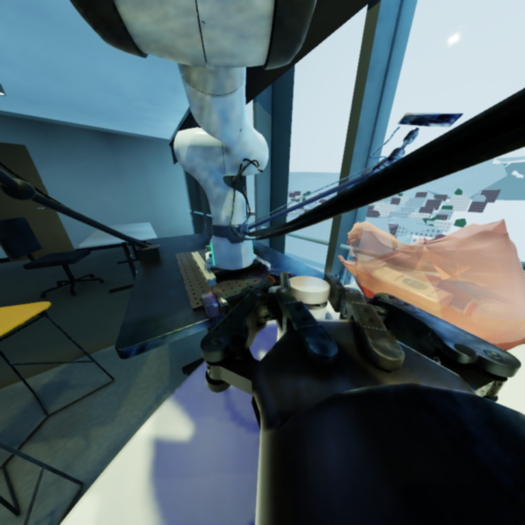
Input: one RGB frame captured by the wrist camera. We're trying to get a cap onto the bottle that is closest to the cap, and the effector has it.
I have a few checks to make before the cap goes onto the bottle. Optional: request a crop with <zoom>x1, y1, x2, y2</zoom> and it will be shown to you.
<zoom>260, 270, 360, 370</zoom>
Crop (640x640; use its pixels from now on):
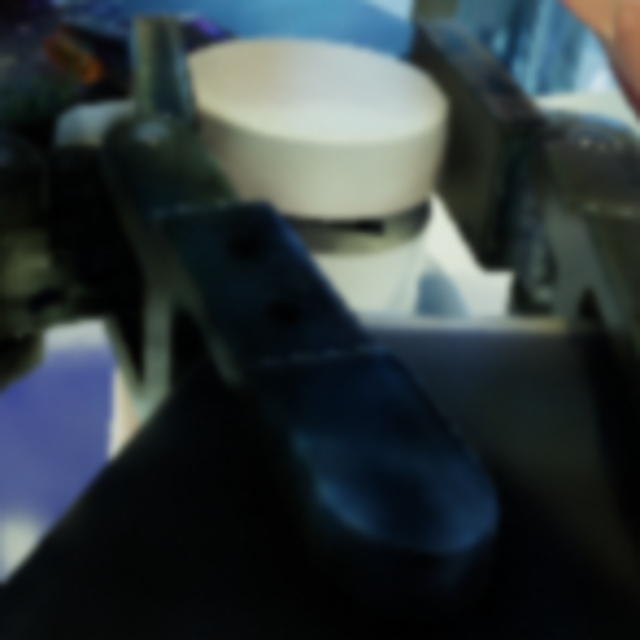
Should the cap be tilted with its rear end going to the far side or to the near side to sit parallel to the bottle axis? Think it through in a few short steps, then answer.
Lower end at [301, 156]
10 mm back along its center line: [306, 94]
If it were straight, that would be at [309, 98]
The difference has a component of 4.2 px to the far side
At about 3.28 px/mm, that's 4.2 / 3.28 = 1.3 mm
Its rear end leans asin(1.3 / 10) = 7° that way, so its lower end points to the near side
So: near side
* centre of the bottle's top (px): [311, 181]
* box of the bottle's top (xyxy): [197, 121, 430, 256]
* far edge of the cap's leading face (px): [309, 106]
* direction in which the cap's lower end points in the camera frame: [0.00, 0.97, 0.25]
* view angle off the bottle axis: 57°
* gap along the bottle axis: 4.0 mm
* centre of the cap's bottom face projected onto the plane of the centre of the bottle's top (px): [298, 178]
